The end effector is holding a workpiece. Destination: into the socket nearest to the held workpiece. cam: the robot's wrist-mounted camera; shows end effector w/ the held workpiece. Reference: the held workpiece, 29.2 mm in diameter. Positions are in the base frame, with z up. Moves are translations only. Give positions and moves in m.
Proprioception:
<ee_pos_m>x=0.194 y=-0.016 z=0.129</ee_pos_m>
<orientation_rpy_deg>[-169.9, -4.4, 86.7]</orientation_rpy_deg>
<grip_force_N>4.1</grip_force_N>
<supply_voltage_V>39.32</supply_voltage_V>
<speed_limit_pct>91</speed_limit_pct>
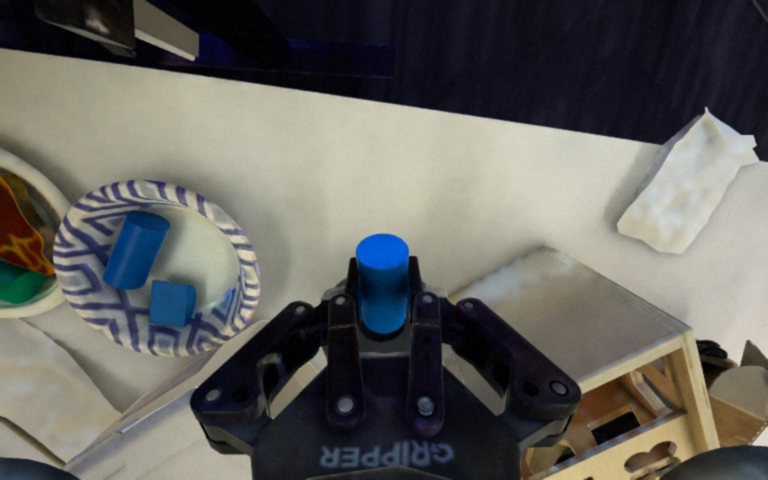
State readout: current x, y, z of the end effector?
x=0.194 y=-0.016 z=0.129
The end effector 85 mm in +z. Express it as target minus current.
x=0.000 y=0.000 z=0.085
